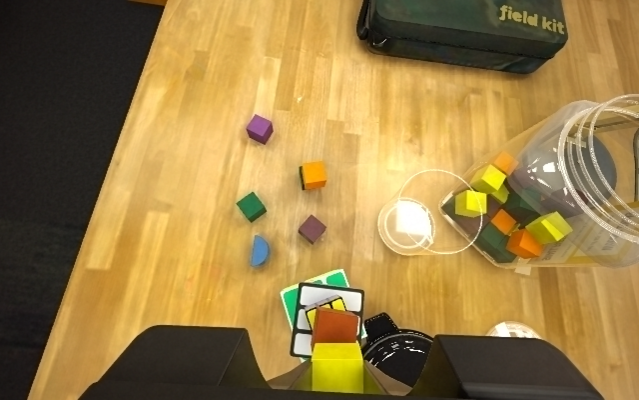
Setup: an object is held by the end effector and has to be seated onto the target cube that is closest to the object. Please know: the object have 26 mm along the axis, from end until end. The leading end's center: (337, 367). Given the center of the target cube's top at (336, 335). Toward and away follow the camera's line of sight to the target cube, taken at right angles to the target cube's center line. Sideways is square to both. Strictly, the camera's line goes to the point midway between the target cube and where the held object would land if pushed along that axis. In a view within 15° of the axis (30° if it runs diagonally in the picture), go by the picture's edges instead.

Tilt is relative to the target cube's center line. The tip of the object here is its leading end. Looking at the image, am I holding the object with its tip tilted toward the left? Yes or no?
No

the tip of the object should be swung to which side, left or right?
left

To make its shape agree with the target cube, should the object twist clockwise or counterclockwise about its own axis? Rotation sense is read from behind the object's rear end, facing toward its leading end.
clockwise

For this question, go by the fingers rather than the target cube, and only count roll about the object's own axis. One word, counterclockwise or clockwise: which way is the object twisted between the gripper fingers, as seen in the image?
counterclockwise

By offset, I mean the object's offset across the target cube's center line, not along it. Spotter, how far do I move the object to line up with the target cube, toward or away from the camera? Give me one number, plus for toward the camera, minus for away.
+13 mm

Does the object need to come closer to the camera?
Yes.

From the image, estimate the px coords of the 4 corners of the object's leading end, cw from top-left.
(314, 342), (359, 342), (361, 392), (315, 392)

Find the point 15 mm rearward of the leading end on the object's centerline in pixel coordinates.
(337, 378)

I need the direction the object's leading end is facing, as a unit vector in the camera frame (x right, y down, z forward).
[0.06, 0.19, 0.98]

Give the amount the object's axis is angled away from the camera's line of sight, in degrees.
20

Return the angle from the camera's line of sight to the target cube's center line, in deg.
13

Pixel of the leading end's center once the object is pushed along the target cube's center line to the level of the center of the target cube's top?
(335, 362)
